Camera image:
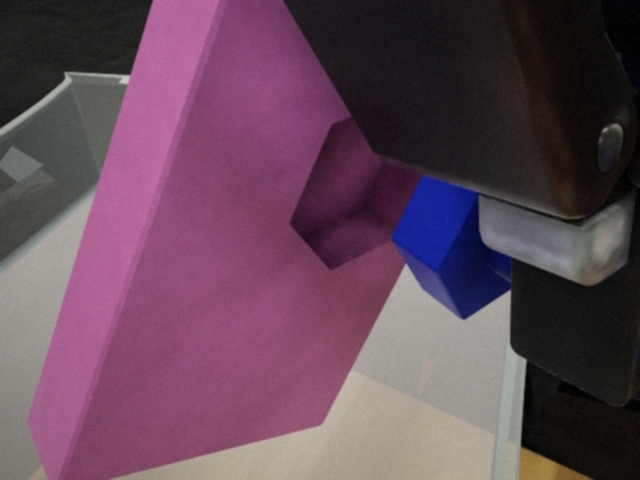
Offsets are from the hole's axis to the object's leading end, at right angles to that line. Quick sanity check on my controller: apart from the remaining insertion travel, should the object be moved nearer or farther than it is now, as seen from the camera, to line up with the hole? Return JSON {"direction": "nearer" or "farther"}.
{"direction": "farther"}
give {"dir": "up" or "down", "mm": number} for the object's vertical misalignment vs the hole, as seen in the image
{"dir": "up", "mm": 11.4}
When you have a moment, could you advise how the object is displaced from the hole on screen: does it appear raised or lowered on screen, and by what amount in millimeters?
Raised, 11.4 mm
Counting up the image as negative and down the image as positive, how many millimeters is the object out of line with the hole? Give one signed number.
-11.4 mm
